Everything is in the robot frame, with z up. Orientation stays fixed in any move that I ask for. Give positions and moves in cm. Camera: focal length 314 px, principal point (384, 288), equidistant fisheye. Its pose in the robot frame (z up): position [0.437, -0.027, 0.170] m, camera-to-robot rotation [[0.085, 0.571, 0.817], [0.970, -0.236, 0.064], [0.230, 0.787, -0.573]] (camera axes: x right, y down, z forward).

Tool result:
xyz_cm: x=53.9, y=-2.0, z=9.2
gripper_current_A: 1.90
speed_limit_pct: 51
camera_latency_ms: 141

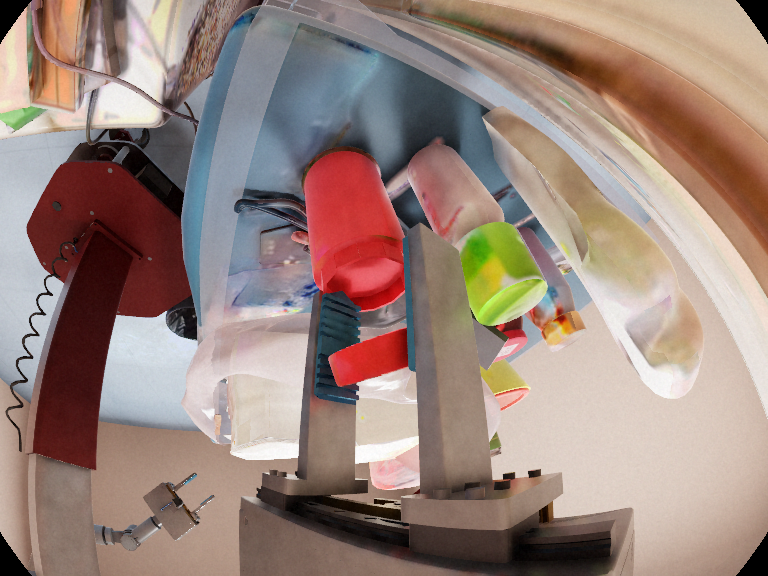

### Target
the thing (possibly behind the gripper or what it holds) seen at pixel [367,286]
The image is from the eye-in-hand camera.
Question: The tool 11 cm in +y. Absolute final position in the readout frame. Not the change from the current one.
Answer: x=53.9, y=9.0, z=9.2
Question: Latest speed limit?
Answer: 51%
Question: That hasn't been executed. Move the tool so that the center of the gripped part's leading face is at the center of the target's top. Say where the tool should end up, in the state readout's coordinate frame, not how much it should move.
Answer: x=54.6, y=-2.2, z=6.1
